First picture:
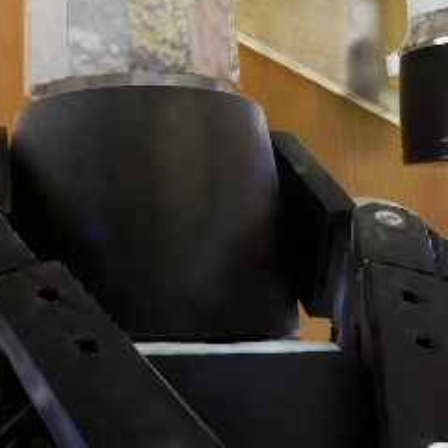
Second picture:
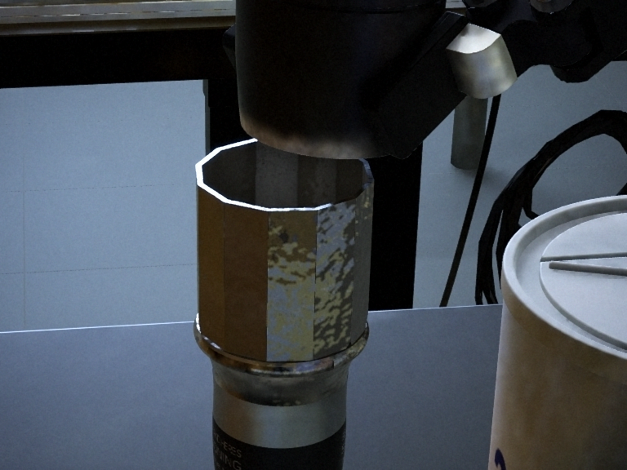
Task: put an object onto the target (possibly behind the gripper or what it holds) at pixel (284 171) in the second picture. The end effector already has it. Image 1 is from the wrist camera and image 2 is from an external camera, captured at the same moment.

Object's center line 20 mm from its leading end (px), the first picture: (140, 211)
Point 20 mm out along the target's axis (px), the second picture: (286, 105)
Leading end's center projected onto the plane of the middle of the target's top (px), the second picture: (328, 153)

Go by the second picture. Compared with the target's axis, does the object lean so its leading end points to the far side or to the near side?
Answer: Near side

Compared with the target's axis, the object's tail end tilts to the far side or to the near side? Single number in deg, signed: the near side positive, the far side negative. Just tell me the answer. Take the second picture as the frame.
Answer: -3
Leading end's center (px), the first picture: (137, 114)
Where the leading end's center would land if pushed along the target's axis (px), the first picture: (135, 78)

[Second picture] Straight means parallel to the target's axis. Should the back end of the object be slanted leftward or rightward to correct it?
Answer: It should be slanted leftward.

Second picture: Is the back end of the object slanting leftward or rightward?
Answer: It slants rightward.

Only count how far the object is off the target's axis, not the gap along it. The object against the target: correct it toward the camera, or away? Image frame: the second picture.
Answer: toward the camera
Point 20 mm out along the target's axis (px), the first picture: (134, 179)
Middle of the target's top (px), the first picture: (131, 92)
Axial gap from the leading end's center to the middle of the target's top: 7.6 mm
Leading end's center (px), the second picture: (329, 129)

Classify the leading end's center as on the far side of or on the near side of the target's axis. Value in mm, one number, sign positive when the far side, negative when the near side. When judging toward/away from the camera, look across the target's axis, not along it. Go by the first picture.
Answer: -18.3

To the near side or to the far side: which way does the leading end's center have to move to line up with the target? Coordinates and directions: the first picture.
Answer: Far side
